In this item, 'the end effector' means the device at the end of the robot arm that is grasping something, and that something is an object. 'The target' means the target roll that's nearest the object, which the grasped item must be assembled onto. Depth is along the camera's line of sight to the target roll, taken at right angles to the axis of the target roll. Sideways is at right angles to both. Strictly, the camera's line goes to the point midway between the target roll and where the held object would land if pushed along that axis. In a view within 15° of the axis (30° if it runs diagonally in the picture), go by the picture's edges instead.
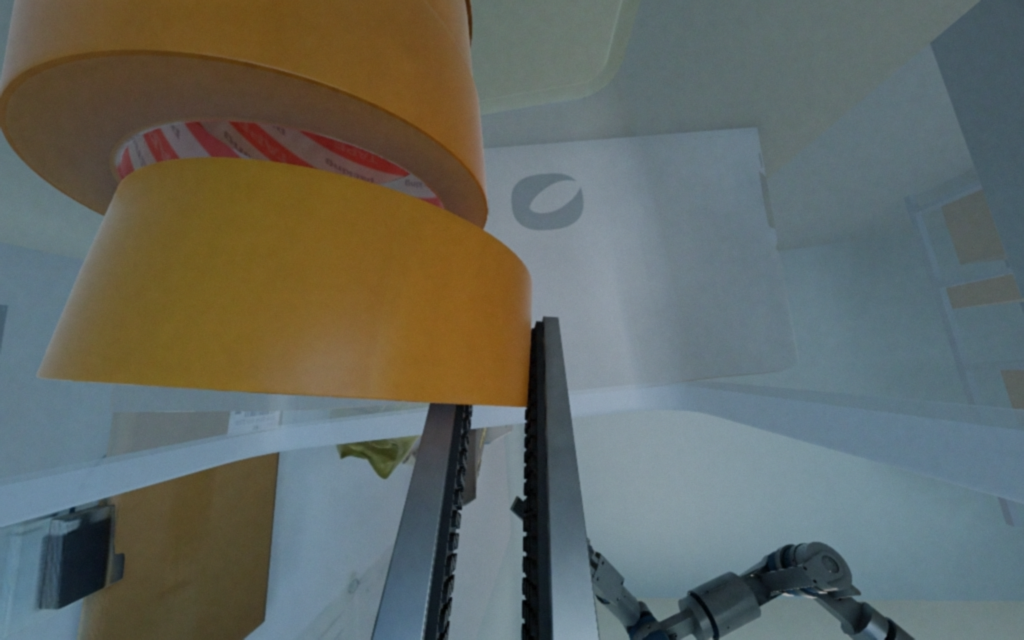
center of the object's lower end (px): (369, 278)
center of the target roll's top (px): (318, 220)
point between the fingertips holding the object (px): (503, 341)
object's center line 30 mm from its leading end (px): (351, 376)
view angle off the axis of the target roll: 64°
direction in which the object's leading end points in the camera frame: [0.06, -0.97, 0.25]
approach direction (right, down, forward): [-0.09, -0.98, 0.16]
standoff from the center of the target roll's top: 17 mm
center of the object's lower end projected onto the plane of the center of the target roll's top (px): (368, 225)
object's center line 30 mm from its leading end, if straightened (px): (371, 376)

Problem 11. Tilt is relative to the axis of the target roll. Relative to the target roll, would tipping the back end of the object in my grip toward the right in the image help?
Yes

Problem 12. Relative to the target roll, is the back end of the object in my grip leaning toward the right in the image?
No

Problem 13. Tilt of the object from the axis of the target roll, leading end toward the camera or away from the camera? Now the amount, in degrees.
away, 1°
